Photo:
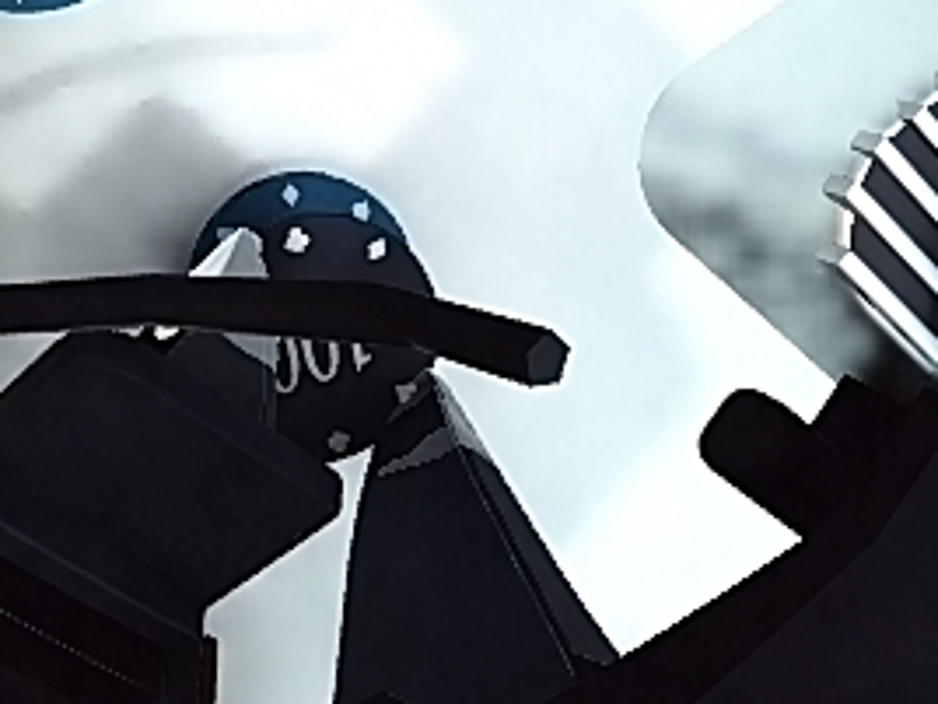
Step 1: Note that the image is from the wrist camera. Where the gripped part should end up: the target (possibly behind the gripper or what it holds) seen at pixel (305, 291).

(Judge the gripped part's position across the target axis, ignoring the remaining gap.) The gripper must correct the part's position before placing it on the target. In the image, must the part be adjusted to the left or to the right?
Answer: To the right

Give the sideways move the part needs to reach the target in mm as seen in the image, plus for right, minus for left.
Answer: +5.0 mm

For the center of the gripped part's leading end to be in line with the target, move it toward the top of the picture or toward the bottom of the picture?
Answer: up

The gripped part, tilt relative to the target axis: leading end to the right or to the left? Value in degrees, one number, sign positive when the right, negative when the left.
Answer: -3

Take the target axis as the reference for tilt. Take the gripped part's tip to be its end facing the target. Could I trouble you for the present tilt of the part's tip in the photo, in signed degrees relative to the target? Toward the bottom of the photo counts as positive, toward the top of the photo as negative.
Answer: -4°

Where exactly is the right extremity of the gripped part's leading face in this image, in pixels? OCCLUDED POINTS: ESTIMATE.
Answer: [433, 327]

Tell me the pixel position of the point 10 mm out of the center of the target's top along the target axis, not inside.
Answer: [321, 304]

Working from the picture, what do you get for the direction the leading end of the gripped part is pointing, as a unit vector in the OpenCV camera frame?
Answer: [-0.34, -0.16, 0.93]

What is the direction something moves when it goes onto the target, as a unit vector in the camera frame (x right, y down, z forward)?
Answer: [-0.30, -0.09, 0.95]

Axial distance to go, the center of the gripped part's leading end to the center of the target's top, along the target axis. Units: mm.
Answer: 23.0 mm

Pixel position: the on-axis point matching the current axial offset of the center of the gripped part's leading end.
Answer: [345, 322]

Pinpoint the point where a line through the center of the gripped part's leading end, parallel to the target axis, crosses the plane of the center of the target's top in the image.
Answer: [275, 305]

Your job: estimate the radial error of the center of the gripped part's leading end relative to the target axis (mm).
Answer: 5.4 mm
